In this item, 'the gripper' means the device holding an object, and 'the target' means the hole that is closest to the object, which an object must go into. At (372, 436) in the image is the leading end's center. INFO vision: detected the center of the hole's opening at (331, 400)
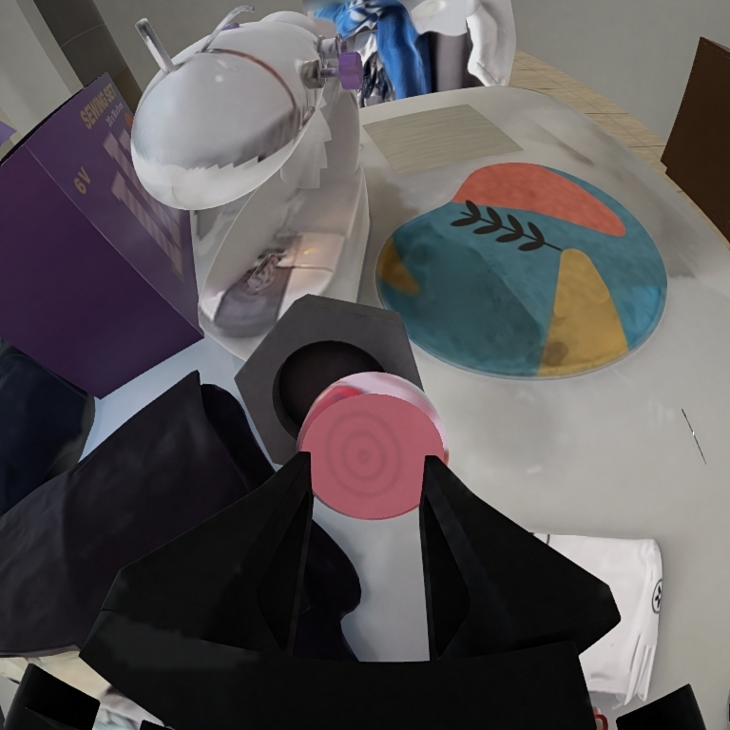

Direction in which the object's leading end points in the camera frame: [0.02, -0.24, 0.97]
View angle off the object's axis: 25.1°
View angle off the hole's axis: 23.4°
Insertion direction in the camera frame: [0.03, -0.29, 0.96]
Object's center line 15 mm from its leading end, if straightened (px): (372, 458)
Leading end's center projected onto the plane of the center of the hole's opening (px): (373, 413)

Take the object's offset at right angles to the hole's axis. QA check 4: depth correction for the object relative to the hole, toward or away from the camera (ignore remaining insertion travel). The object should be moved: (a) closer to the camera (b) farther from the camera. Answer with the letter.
a

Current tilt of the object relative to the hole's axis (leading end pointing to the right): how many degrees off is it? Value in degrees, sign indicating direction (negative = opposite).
-0.1

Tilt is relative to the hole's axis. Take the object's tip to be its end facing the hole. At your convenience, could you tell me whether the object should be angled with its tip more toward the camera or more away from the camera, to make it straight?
Toward

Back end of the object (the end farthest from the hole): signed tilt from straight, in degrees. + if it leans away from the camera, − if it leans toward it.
-2.9°
